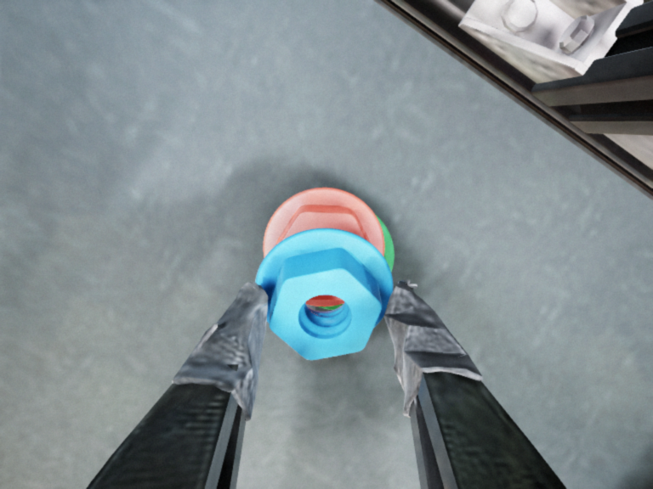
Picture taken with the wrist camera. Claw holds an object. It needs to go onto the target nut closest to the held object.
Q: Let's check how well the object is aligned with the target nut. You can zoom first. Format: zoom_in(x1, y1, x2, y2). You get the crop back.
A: zoom_in(210, 200, 440, 430)
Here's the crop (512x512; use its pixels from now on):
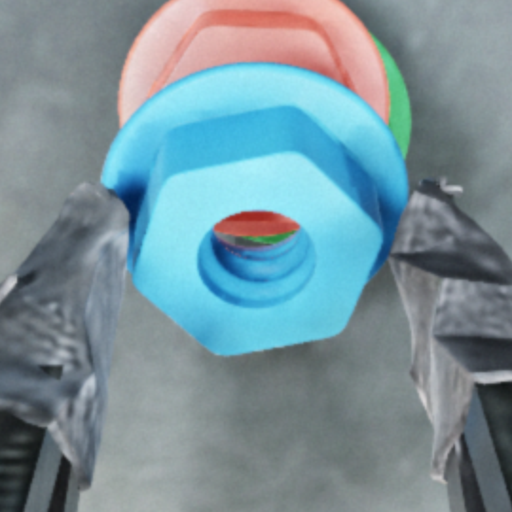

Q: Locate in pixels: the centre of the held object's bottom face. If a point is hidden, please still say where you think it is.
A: (254, 194)

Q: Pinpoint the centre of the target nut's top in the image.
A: (256, 126)

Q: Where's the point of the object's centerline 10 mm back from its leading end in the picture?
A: (256, 245)

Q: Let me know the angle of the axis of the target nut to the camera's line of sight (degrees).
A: 13 degrees

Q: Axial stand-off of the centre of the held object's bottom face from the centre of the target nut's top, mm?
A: Hard to tell when looking along the axis: about 1 to 18 mm. A look from the side would help.

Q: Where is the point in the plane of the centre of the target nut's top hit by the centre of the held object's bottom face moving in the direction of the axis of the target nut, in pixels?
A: (253, 174)

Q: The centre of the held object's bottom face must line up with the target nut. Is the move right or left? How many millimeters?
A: 0 mm

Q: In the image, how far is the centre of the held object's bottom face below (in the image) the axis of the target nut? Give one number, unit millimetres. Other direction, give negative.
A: 6

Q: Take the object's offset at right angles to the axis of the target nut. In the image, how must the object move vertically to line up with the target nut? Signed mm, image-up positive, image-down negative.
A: +6 mm

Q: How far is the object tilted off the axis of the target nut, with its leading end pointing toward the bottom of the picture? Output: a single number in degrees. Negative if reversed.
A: -16

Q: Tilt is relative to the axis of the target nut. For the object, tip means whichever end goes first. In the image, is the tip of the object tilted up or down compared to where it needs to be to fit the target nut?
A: up

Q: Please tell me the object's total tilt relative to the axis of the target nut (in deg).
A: 16 degrees
